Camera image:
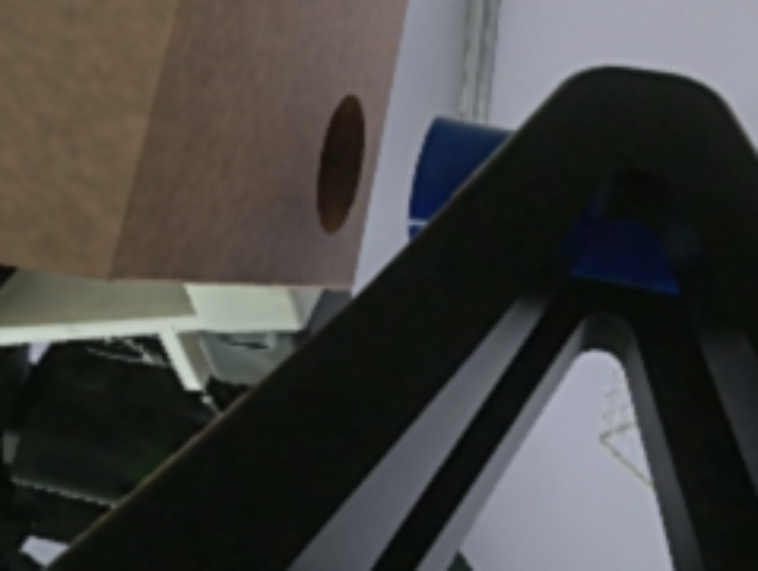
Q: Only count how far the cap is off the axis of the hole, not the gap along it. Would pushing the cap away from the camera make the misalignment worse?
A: Yes
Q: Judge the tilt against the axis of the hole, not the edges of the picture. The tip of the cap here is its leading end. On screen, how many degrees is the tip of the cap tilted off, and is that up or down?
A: 3°, up
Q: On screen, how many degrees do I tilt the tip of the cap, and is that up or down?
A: 3°, down
